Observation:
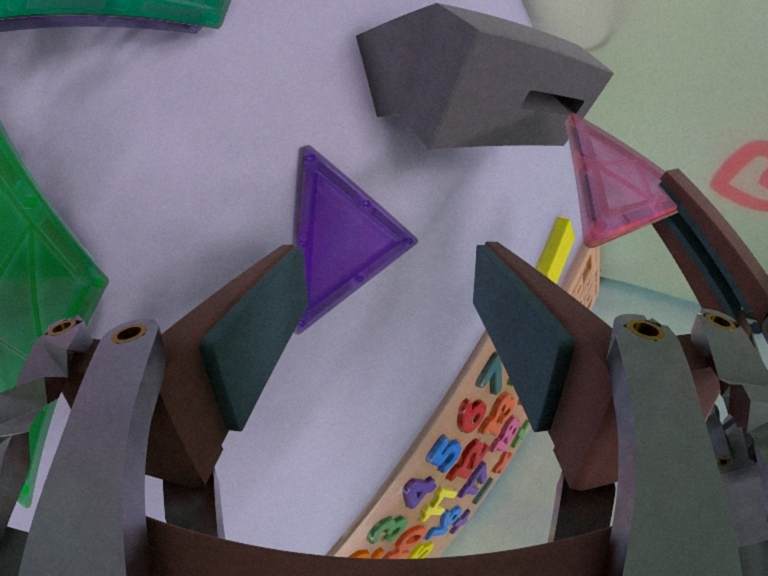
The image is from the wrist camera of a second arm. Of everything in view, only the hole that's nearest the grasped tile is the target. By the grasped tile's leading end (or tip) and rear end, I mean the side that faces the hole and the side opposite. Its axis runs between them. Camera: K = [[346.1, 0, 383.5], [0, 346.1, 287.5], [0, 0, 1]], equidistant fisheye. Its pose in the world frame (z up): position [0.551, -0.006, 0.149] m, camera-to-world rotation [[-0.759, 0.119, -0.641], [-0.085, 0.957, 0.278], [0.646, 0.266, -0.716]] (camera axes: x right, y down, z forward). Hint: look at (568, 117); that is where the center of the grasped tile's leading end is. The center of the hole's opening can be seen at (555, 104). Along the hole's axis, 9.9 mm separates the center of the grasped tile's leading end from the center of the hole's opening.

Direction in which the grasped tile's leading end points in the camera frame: [-0.42, -0.81, 0.42]
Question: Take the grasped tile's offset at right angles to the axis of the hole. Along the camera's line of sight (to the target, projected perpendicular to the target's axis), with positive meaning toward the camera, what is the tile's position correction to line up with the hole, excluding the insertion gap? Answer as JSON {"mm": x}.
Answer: {"mm": -2.2}
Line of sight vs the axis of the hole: 60°
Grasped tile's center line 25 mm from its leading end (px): (612, 159)
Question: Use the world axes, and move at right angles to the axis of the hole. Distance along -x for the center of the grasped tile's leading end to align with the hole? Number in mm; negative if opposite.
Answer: 2.3
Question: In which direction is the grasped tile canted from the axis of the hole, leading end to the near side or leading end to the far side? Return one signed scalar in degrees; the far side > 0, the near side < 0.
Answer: 1
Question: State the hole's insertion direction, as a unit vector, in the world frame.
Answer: [-0.02, -0.66, -0.75]
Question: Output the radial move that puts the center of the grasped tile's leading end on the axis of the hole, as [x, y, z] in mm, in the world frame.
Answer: [-2.3, -0.1, 0.1]
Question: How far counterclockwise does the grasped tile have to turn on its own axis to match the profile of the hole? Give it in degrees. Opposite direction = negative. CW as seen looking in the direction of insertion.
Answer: -1
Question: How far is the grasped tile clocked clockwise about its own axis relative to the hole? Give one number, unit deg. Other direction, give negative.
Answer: -1
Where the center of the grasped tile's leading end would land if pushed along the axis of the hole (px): (552, 102)
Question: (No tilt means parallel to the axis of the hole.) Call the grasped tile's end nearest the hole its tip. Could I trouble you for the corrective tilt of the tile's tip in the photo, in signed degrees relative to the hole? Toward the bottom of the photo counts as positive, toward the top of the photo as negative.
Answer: -3°
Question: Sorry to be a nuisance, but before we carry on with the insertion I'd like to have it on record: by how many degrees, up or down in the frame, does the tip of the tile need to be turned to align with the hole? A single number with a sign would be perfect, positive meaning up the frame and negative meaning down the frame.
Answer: +3°
